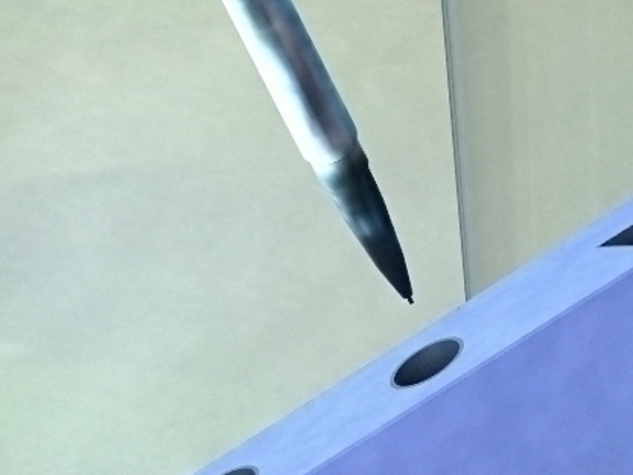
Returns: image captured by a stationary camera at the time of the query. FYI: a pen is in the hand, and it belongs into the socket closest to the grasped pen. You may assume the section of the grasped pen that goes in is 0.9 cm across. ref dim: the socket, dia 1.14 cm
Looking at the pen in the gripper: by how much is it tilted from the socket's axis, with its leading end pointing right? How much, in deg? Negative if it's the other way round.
-4
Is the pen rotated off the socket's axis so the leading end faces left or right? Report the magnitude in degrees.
4° left
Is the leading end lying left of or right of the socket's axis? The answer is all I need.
Right
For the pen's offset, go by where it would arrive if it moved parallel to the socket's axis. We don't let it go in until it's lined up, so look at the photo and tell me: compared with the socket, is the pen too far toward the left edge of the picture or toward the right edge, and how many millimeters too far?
Toward the right edge, 2.8 mm
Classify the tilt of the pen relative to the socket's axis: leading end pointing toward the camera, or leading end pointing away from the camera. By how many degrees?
11° away
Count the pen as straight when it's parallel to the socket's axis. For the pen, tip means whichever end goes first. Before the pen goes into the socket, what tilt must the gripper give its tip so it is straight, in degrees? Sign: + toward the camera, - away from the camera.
+11°
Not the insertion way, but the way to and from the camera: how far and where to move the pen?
3.0 mm farther from the camera
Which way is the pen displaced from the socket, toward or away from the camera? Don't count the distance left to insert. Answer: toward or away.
toward
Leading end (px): (411, 302)
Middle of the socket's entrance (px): (426, 363)
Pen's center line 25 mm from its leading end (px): (344, 171)
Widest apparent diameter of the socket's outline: 75 px
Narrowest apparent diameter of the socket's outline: 28 px
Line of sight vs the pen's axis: 58°
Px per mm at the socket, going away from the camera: 2.5
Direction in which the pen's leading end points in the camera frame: [0.40, 0.76, 0.52]
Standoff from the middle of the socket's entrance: 1.05 cm
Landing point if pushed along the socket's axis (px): (446, 359)
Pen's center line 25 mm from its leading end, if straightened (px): (326, 166)
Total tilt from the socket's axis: 12°
